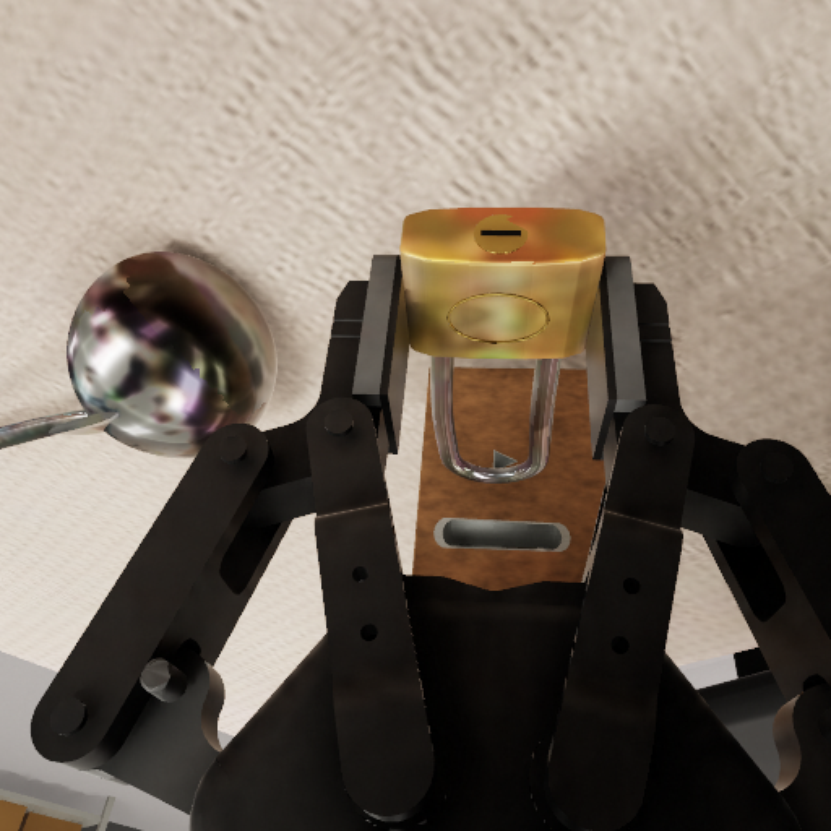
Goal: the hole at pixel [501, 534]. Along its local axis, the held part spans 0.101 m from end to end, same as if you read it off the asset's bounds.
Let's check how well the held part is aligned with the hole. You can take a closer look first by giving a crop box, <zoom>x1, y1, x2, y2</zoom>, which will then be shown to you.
<zoom>330, 160, 810, 640</zoom>
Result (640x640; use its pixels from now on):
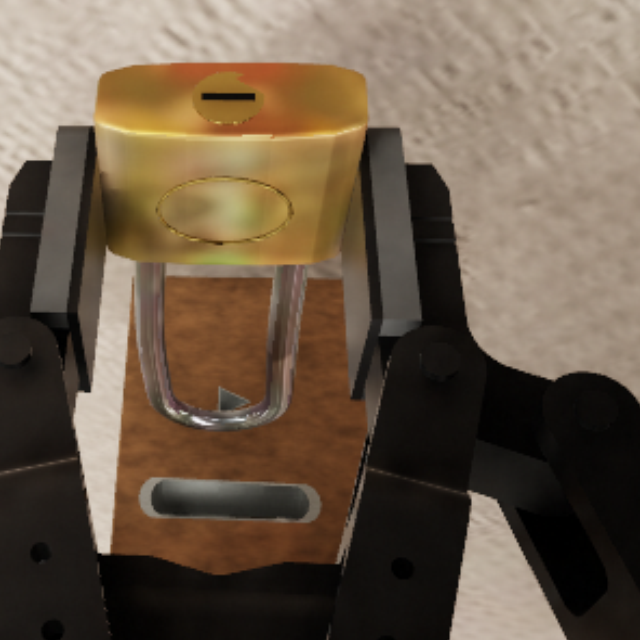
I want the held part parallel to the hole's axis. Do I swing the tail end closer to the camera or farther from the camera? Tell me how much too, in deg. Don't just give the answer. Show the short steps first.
If it were straight, the held part would be seen about 37° from end-on
It's seen about 28° from end-on
Its tail end leans 37 - 28 = 9° closer to the camera, so its leading end points farther from the camera
Final answer: 9° farther
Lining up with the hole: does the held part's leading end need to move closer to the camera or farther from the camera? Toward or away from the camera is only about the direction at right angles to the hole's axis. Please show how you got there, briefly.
Leading end at [219, 427], hole at [229, 499]
Gap along the axis ≈ 12.3 mm
Pushed straight in, it lands at [217, 458]
Its miss has a component of 39.9 px farther from the camera
Scale that way ≈ 3.65 px/mm
Offset = 39.9 / 3.65 = 10.9 mm
Final answer: Closer
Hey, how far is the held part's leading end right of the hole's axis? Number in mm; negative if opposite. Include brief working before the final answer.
Leading end at [219, 427], hole at [229, 499]
Gap along the axis ≈ 12.3 mm
Pushed straight in, it lands at [217, 458]
Its miss has a component of 13.8 px left
Scale that way ≈ 4.38 px/mm
Offset = 13.8 / 4.38 = 3.2 mm
Final answer: -3.2
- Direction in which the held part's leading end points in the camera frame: [0.07, 0.54, 0.84]
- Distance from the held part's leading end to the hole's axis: 11.4 mm
